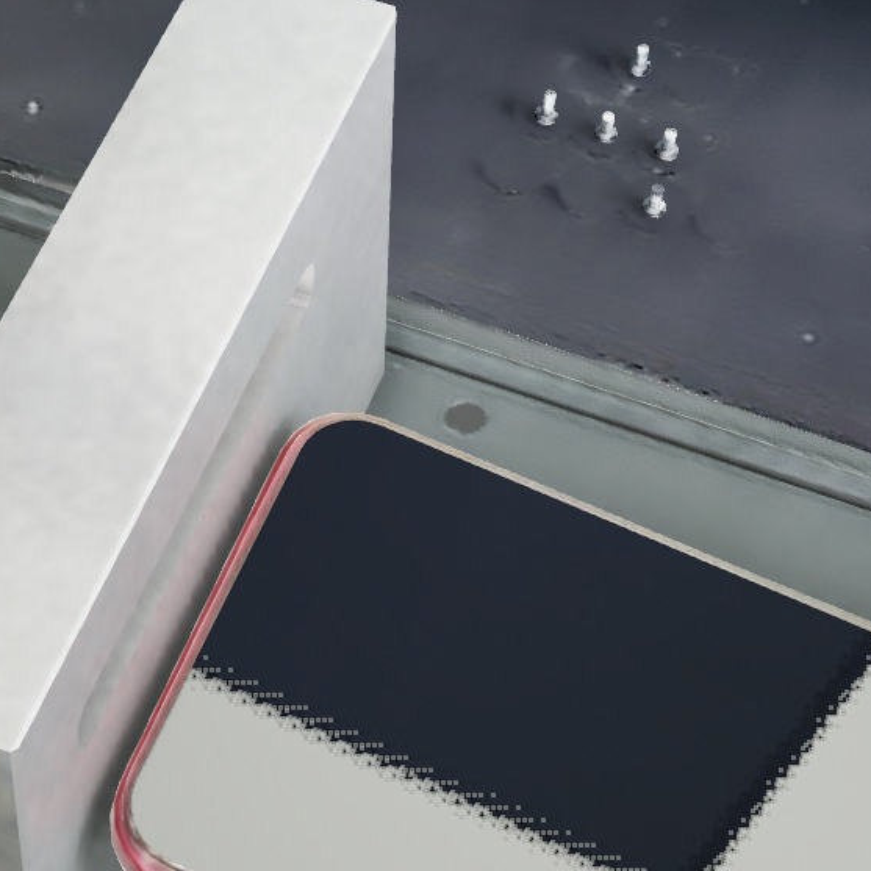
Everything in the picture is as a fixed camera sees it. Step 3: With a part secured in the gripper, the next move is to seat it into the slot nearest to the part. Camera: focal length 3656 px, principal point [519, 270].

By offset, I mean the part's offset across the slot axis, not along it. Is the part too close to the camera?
No.
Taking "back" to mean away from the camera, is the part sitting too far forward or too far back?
too far back
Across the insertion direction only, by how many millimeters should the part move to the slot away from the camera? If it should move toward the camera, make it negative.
-10.6 mm
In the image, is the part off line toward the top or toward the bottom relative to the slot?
Toward the bottom
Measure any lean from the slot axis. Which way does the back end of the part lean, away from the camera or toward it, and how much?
Away from the camera, 7 degrees.
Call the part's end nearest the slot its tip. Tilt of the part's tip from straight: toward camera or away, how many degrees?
Toward, 7°
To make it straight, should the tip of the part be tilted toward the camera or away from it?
The tip should be tilted 7° away from the camera.
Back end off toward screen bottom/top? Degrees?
Toward screen bottom, 4°
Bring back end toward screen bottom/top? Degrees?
Toward screen top, 4°
